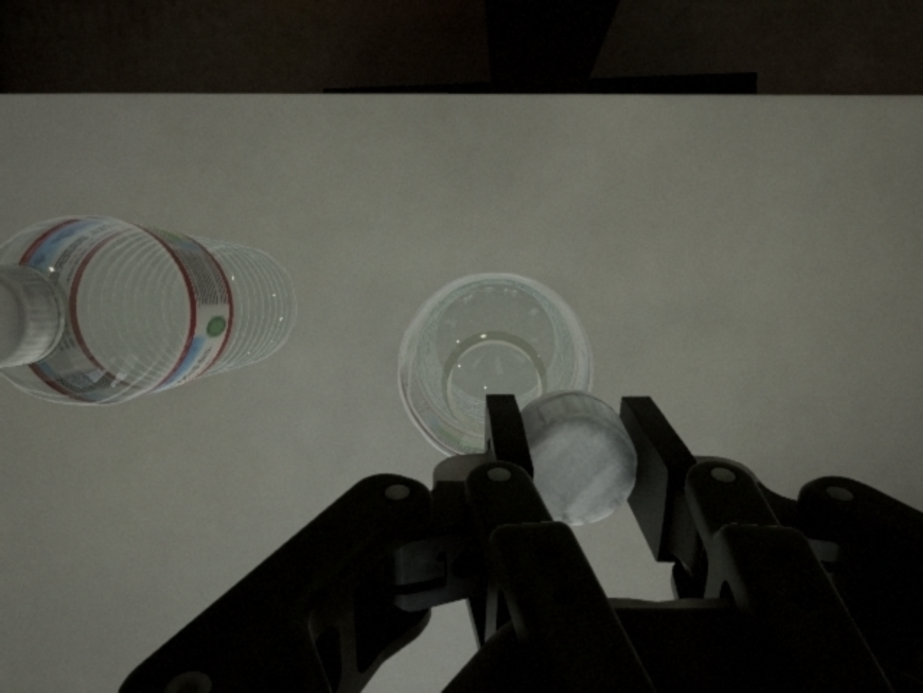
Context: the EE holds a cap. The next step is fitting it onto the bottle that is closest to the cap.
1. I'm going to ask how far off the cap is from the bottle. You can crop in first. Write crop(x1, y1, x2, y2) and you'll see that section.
crop(380, 240, 760, 620)
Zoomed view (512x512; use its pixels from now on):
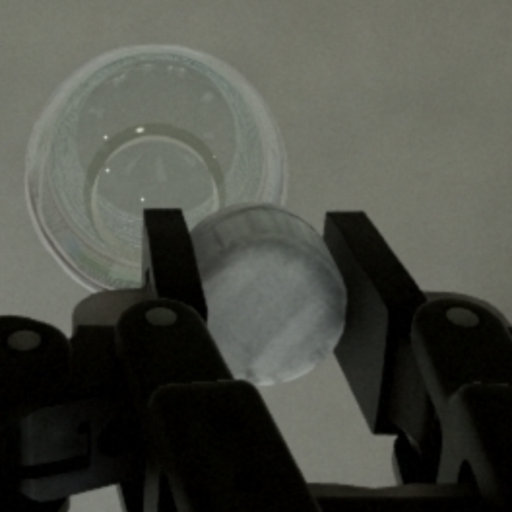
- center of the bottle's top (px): (154, 194)
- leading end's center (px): (251, 275)
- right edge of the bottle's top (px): (227, 195)
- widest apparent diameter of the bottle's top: 144 px
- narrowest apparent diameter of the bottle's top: 142 px
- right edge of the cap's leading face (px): (330, 273)

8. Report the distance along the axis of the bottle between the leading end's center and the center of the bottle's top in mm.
Can't tell exactly when looking along the axis: probably 23 to 44 mm. A side view would settle it.
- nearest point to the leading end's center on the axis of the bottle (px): (154, 213)
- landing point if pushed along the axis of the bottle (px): (239, 248)

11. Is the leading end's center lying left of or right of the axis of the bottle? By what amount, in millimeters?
17.5 mm right

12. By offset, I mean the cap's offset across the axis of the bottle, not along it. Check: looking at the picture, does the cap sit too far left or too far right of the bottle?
Too far right

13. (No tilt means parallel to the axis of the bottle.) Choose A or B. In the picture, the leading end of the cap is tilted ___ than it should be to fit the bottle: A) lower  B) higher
B

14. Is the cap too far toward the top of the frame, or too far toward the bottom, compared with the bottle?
Too far toward the bottom

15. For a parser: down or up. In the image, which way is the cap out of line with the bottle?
down

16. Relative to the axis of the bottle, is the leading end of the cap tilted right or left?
left
